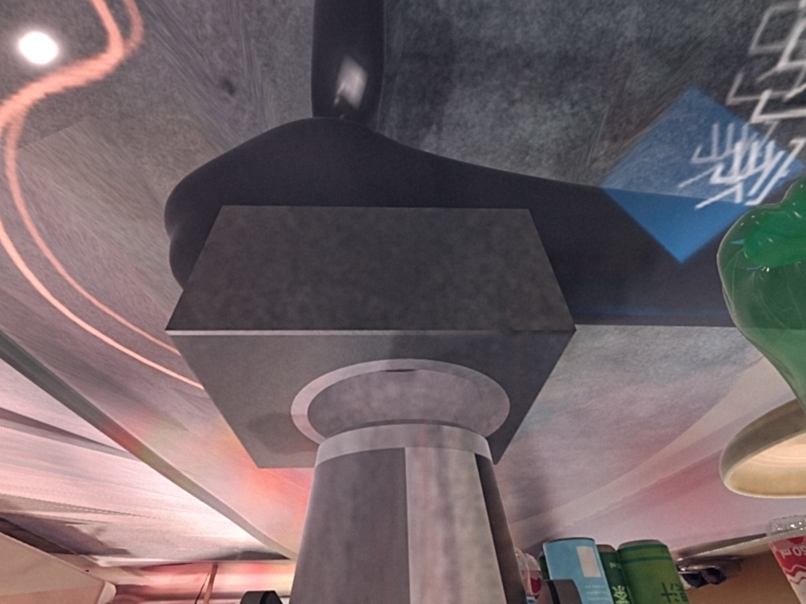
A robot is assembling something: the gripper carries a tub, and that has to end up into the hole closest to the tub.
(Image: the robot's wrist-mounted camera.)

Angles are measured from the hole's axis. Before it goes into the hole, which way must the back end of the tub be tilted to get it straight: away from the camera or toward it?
The back end must be tilted 6.7° toward the camera.

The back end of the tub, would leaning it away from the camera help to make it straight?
No
